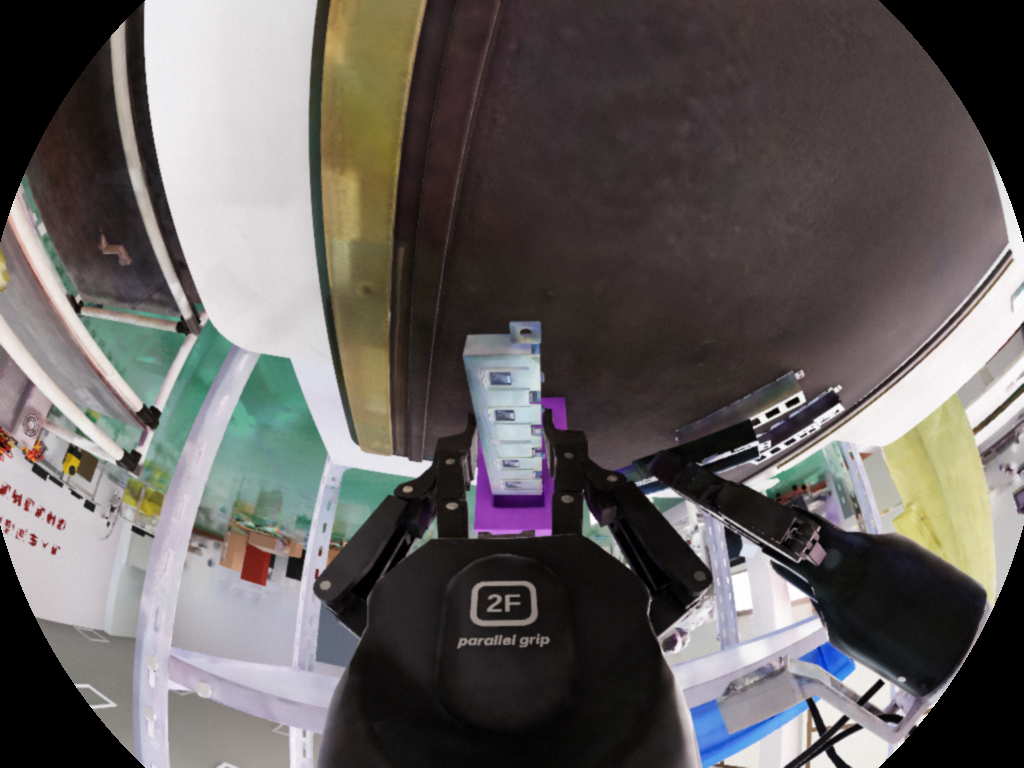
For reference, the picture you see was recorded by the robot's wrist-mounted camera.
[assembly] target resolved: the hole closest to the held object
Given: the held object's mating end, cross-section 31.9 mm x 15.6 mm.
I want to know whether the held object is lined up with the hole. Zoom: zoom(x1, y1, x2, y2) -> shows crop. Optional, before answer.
zoom(420, 320, 610, 510)
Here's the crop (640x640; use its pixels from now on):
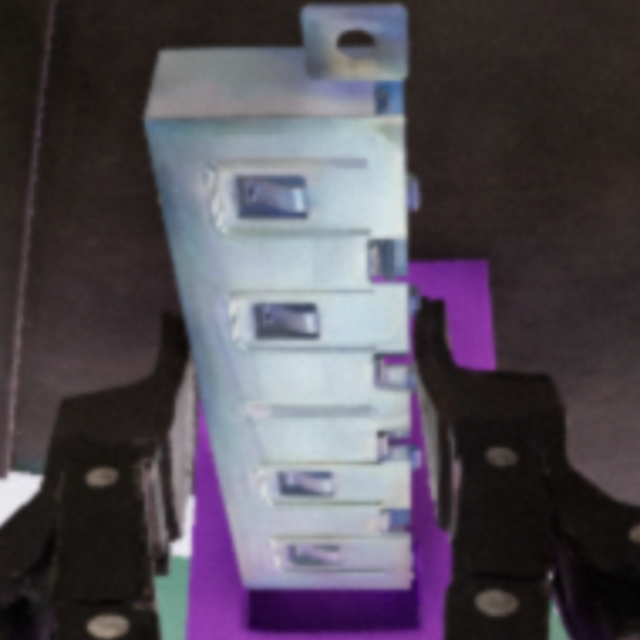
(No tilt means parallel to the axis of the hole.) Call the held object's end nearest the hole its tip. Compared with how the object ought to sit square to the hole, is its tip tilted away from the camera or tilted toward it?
Toward it
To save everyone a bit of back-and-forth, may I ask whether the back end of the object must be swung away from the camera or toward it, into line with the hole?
Toward
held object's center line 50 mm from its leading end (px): (316, 395)
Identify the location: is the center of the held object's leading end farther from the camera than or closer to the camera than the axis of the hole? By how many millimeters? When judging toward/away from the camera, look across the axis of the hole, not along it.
farther, 3.5 mm
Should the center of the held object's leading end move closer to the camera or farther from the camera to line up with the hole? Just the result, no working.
closer
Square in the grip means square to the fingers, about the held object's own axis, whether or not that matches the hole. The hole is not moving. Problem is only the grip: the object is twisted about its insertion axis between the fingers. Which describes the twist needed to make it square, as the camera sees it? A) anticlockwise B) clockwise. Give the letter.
A
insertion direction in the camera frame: [0.05, 0.60, 0.80]
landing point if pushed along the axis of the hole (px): (330, 570)
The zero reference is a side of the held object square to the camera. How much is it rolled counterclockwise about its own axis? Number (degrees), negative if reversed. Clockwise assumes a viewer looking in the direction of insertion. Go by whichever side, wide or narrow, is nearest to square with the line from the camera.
-5
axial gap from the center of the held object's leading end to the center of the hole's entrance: 6.0 mm
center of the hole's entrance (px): (331, 587)
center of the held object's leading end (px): (329, 559)
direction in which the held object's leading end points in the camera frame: [0.05, 0.74, 0.68]
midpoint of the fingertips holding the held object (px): (306, 342)
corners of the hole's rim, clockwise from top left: (242, 543), (420, 541), (423, 631), (239, 632)
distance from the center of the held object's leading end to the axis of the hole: 3.5 mm
